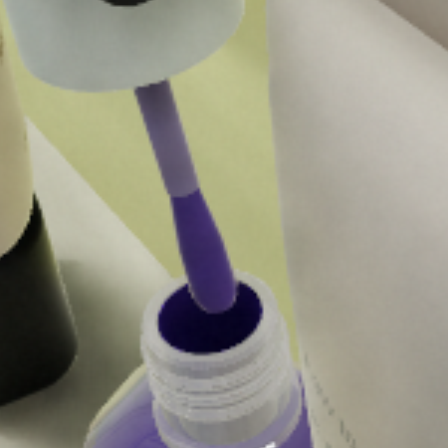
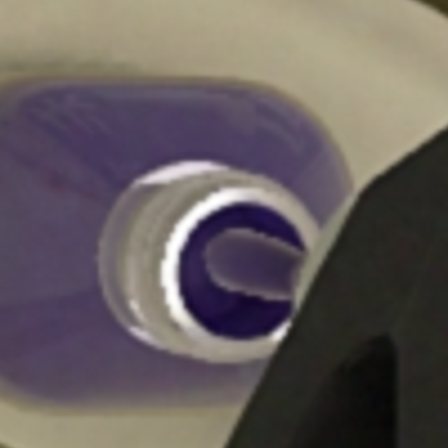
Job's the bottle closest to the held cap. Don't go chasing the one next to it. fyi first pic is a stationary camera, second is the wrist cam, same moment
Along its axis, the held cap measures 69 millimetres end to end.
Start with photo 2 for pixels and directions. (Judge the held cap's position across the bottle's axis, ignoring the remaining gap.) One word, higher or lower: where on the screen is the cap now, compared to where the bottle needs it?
higher

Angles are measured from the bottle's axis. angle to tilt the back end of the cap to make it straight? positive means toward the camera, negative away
+9°

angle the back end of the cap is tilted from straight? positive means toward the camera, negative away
-9°

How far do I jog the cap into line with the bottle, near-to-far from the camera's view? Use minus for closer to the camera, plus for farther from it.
+2.8 mm

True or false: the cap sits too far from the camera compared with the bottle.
False
